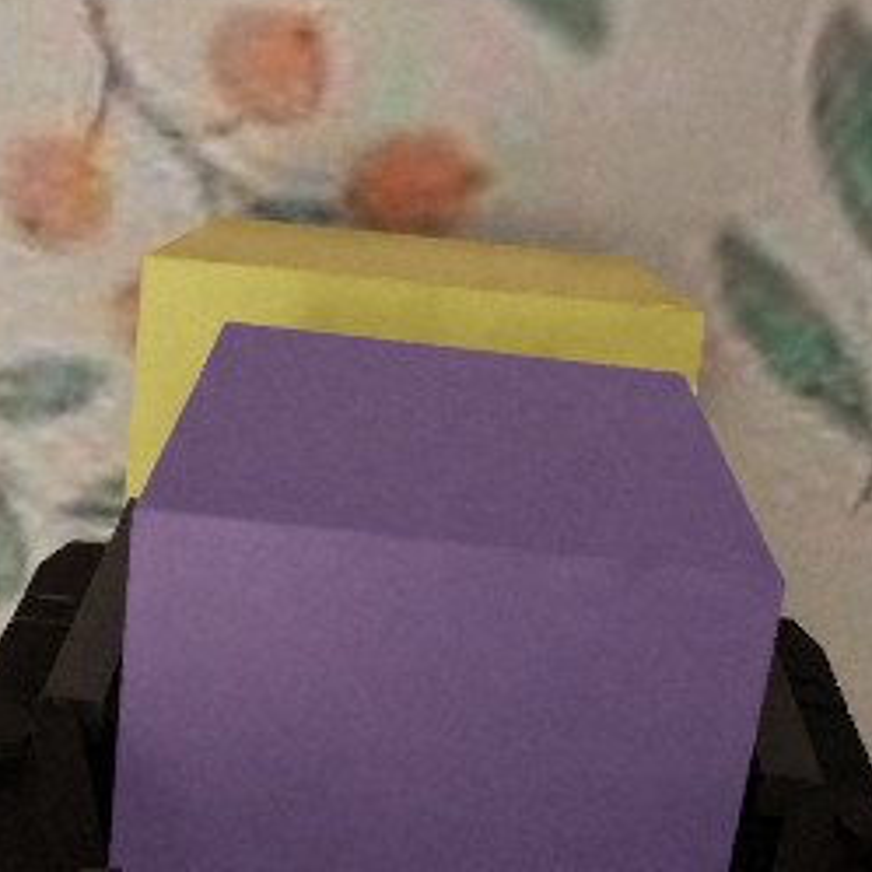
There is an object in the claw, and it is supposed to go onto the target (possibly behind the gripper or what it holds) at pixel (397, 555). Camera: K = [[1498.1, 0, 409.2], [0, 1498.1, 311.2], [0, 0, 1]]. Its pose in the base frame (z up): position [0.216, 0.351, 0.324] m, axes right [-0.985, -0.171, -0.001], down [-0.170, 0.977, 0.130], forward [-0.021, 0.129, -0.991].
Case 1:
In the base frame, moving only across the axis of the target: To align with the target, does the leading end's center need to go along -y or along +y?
+y
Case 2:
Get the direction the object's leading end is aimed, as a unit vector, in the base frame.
[0.01, -0.15, -0.99]
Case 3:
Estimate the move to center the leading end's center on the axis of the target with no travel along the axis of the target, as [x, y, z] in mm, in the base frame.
[2.6, 6.4, 0.0]
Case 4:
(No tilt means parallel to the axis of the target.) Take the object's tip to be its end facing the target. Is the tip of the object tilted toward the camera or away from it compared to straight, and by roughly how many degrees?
Toward the camera, 9°
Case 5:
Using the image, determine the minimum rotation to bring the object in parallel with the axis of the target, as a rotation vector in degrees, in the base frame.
[9, 0, 0]
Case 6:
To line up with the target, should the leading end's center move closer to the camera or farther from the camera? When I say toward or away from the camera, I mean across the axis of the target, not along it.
Farther
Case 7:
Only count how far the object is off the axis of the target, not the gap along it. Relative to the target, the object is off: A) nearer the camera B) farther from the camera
A
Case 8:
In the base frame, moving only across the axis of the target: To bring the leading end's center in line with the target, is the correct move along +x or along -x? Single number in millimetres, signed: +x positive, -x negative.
2.6
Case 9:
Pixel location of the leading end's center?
(428, 557)
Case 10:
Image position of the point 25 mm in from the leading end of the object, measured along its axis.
(426, 670)
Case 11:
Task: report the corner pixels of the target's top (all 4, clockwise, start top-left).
(140, 251), (709, 309), (640, 843), (98, 791)
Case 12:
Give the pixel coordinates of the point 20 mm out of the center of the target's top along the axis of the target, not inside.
(395, 607)
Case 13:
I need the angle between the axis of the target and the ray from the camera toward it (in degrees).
17
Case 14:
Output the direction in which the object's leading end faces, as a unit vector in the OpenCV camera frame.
[0.02, -0.28, 0.96]
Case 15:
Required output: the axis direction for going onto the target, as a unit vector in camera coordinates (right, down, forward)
[0.00, -0.13, 0.99]
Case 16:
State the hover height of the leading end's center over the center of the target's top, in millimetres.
20.2
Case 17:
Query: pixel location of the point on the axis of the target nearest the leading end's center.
(395, 607)
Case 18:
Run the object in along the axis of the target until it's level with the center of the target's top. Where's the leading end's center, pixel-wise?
(426, 510)
